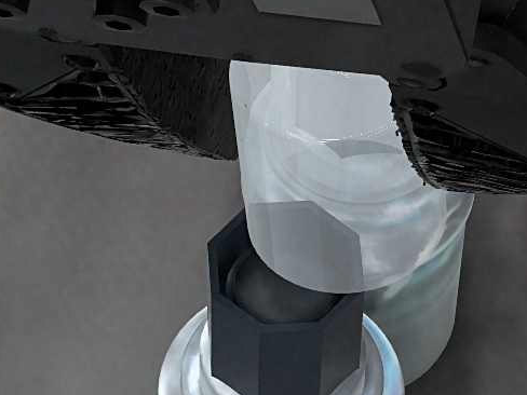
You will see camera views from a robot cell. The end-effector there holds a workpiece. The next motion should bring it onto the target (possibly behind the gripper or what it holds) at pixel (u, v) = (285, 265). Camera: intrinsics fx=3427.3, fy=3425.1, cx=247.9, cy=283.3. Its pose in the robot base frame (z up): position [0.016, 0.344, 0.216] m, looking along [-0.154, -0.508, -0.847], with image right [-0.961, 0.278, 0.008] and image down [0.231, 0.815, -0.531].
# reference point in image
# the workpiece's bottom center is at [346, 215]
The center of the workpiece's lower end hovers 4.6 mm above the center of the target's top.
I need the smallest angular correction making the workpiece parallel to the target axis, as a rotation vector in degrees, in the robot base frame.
[-8, -3, 0]

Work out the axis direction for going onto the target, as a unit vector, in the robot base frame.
[0.00, 0.00, -1.00]

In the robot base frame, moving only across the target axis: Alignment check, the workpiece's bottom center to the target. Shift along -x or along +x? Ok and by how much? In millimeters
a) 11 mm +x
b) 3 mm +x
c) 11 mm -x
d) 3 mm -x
a

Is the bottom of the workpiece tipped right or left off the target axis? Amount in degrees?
Right, 5 degrees

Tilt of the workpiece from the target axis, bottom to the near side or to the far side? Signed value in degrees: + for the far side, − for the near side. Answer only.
-6

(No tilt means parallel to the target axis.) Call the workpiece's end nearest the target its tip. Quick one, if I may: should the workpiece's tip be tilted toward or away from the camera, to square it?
Away

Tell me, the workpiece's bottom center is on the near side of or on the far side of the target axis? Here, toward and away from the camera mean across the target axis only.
Far side

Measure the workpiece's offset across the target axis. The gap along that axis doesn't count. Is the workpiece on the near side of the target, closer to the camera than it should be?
No

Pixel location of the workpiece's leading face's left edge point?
[247, 216]

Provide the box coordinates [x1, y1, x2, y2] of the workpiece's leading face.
[247, 139, 446, 293]

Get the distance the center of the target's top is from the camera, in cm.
53.7 cm

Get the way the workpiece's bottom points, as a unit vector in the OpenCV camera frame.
[0.08, 0.62, 0.78]

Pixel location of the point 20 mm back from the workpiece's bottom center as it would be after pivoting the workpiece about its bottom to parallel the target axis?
[351, 142]

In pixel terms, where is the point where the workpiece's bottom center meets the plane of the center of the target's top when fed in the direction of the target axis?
[345, 231]
